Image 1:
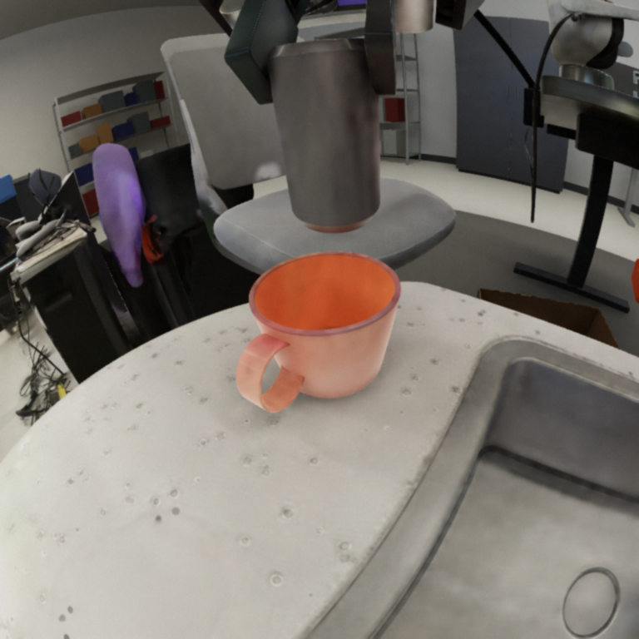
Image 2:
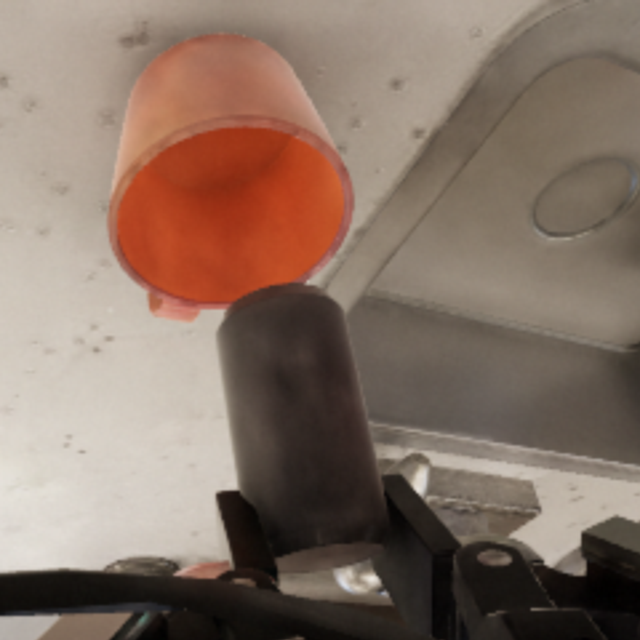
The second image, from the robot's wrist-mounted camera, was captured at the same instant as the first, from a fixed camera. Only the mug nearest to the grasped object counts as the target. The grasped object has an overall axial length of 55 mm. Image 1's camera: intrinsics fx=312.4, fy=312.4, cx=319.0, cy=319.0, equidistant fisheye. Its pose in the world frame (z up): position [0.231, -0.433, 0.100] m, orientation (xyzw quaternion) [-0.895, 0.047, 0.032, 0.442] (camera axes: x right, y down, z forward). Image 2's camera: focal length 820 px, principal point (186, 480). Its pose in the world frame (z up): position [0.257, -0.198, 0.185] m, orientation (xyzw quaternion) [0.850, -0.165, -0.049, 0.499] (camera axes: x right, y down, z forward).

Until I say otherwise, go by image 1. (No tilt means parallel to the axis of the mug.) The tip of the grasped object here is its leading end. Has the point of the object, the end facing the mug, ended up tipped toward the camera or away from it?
Away from it
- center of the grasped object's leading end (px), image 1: (336, 213)
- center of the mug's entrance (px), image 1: (323, 283)
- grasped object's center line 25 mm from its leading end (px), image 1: (330, 141)
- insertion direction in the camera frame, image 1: [0.10, 0.79, 0.61]
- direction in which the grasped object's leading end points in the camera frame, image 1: [0.10, 0.65, 0.75]
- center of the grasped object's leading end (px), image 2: (276, 313)
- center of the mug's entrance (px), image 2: (231, 227)
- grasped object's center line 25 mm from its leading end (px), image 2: (296, 419)
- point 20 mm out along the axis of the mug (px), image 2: (240, 291)
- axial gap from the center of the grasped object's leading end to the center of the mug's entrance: 27.3 mm
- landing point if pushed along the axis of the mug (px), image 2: (260, 223)
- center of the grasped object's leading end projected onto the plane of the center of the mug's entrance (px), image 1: (341, 284)
